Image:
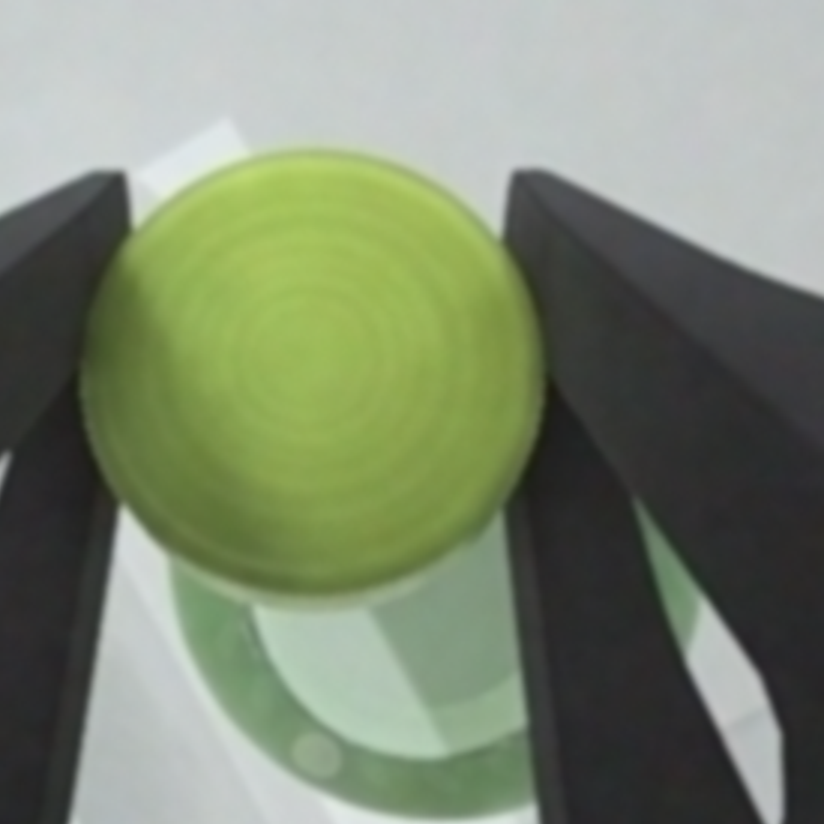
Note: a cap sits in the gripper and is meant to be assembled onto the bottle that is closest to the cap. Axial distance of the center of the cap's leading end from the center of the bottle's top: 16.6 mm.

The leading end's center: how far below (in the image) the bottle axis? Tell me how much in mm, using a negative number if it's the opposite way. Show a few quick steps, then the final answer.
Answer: Leading end at (310, 399), bottle at (414, 600)
Gap along the axis ≈ 16.6 mm
Pushed straight on, it lands at (332, 404)
Its miss has a component of 195.1 px up in the image
Scale that way ≈ 12.03 px/mm
Offset = 195.1 / 12.03 = 16.2 mm
Answer: -16.2
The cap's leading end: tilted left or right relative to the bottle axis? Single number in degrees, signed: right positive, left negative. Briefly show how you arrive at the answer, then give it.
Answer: Leading end at (310, 399)
10 mm back along its center line: (307, 365)
If it were straight, that would be at (293, 395)
The difference has a component of 13.4 px right
At about 15.57 px/mm, that's 13.4 / 15.57 = 0.9 mm
Its tail end leans asin(0.9 / 10) = 5° that way, so its leading end points left
Answer: -5
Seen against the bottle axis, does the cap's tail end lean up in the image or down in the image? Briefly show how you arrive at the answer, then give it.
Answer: Leading end at (310, 399)
10 mm back along its center line: (307, 365)
If it were straight, that would be at (293, 395)
The difference has a component of 30.7 px up in the image
At about 15.59 px/mm, that's 30.7 / 15.59 = 2.0 mm
Its tail end leans asin(2.0 / 10) = 12° that way, so its leading end points down in the image
Answer: Up
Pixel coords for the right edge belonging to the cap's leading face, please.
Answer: (527, 402)
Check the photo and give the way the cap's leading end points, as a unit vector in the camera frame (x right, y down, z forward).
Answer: [0.12, 0.23, 0.96]
